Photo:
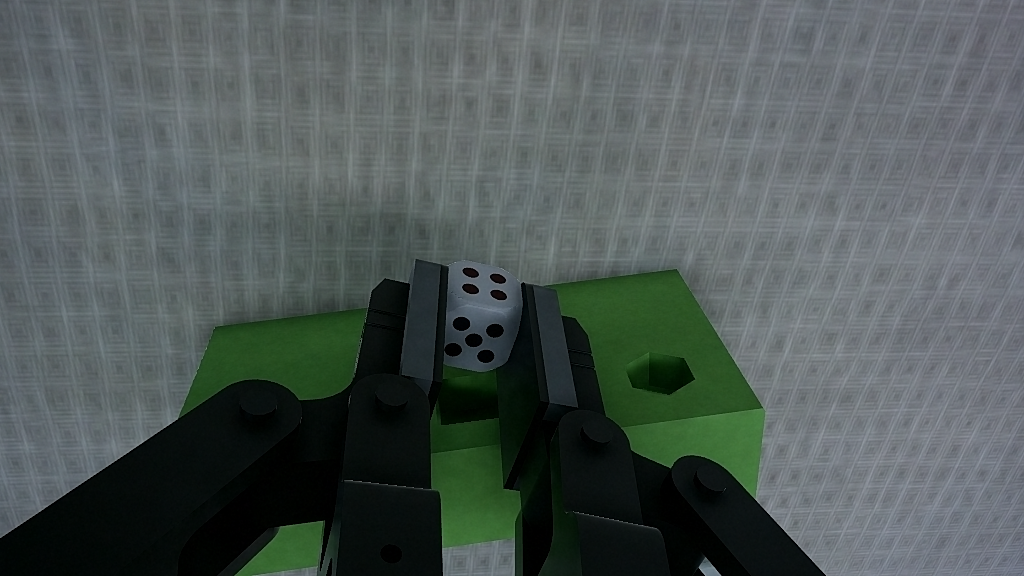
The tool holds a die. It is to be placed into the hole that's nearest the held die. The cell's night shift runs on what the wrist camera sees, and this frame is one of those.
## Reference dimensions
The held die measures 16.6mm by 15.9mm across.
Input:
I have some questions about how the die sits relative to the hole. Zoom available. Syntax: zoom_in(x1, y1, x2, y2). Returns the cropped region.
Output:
zoom_in(360, 180, 650, 470)
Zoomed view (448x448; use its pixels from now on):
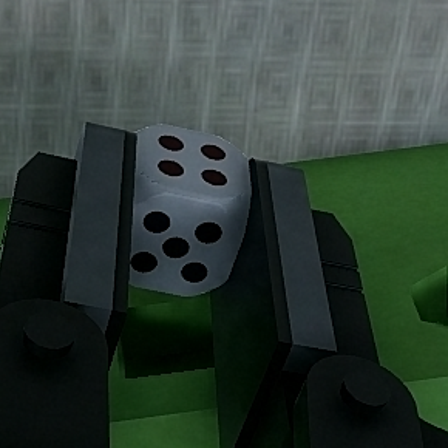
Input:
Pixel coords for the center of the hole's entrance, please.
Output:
(176, 335)
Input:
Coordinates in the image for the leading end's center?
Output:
(160, 257)
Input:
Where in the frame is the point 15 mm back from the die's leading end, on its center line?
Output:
(189, 170)
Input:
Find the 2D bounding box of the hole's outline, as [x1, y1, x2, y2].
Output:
[115, 294, 241, 380]
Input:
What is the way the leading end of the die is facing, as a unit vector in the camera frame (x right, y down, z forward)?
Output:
[-0.28, 0.79, 0.54]
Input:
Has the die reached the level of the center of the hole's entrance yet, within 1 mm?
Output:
No
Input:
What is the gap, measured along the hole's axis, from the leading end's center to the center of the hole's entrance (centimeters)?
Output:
1.65 cm
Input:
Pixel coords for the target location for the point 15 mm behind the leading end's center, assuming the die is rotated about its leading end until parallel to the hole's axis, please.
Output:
(147, 162)
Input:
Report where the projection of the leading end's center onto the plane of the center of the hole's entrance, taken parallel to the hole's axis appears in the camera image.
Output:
(172, 351)
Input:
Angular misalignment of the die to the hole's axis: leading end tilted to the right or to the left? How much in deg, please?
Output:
Left, 20 deg
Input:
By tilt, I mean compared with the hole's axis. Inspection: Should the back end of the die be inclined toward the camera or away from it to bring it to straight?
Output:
The back end should be inclined 7° away from the camera.
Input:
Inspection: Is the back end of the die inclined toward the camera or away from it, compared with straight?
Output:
The back end is inclined 7° toward the camera.
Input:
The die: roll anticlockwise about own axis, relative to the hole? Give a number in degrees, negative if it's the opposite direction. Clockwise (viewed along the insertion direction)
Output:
-4
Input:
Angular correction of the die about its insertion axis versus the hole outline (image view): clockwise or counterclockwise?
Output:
counterclockwise
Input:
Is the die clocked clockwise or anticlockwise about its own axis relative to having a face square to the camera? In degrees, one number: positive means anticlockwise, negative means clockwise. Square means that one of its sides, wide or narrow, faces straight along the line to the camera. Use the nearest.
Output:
+11
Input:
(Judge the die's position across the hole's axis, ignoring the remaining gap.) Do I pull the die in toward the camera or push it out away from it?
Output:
Push it out away from the camera, 3.6 mm.
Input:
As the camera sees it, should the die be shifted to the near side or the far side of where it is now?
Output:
the far side
